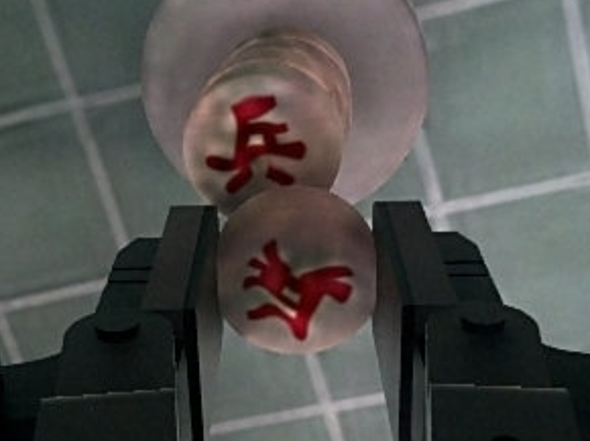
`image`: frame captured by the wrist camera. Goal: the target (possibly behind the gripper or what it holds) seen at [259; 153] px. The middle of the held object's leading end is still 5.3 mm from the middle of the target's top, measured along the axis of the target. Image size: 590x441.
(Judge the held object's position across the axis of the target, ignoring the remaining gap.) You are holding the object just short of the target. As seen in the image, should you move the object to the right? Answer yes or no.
No
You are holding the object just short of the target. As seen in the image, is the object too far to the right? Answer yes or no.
Yes
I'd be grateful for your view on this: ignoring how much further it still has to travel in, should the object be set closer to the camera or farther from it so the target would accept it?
closer
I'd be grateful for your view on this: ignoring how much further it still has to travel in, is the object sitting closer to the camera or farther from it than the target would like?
farther
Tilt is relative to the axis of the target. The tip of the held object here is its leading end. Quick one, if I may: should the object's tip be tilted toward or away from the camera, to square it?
Away
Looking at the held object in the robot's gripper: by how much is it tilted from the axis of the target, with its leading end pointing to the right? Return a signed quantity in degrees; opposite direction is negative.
-7
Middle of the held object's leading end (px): (295, 255)
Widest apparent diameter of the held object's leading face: 161 px
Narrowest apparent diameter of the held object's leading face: 141 px
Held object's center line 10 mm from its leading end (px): (296, 288)
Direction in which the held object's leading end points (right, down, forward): [0.02, -0.49, 0.87]
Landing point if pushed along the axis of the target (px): (298, 242)
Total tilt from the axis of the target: 8 degrees
